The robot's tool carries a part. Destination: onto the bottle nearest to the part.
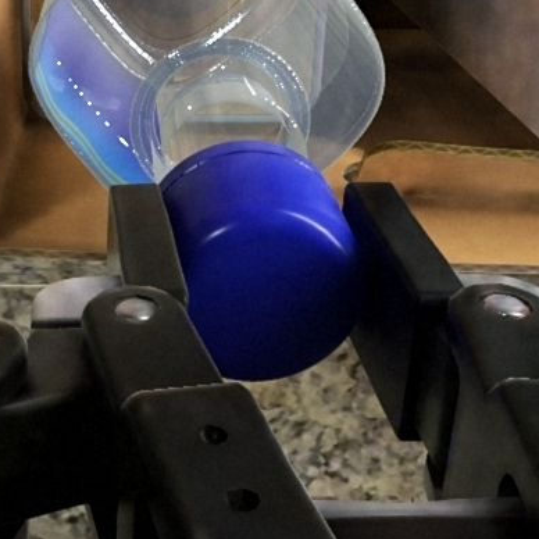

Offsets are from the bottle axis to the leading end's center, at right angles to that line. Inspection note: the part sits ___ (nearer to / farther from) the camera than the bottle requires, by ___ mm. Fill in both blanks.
Farther from, 5.9 mm
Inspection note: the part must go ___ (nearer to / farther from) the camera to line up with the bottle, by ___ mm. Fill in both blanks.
Nearer to, 5.9 mm
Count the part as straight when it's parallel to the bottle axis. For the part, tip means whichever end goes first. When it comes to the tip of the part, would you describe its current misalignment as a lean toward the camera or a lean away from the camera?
Toward
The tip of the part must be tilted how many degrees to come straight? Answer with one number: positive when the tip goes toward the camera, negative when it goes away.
-6°
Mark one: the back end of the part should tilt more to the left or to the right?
left
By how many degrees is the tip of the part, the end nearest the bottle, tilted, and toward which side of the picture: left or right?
2° to the left
